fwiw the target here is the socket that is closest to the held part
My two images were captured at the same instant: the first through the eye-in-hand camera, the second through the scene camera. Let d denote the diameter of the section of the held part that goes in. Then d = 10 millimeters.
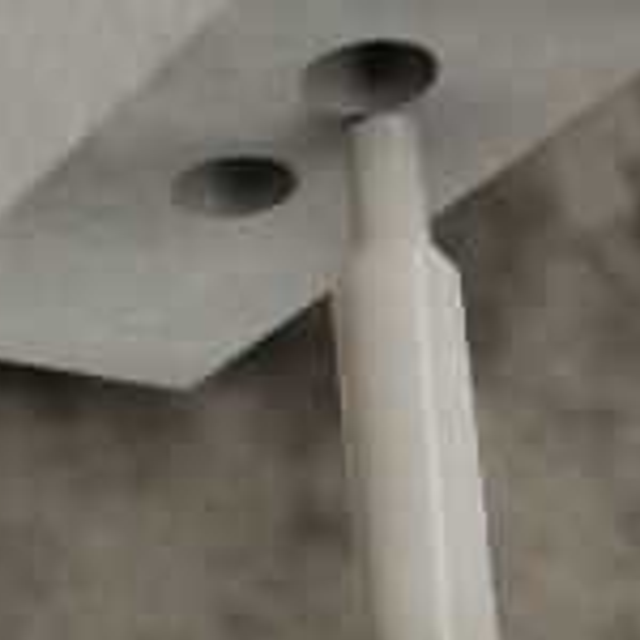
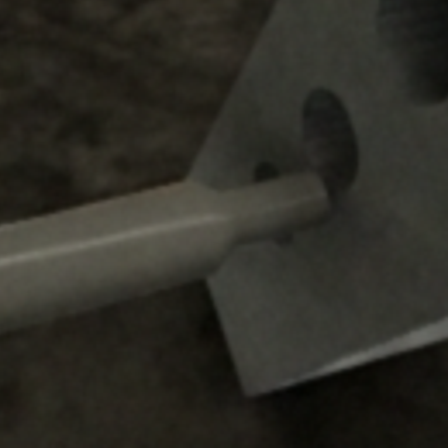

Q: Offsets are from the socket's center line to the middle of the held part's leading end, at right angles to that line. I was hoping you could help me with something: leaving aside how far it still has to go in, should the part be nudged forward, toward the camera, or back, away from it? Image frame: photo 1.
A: forward

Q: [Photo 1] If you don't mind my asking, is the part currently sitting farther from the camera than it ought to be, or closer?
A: farther
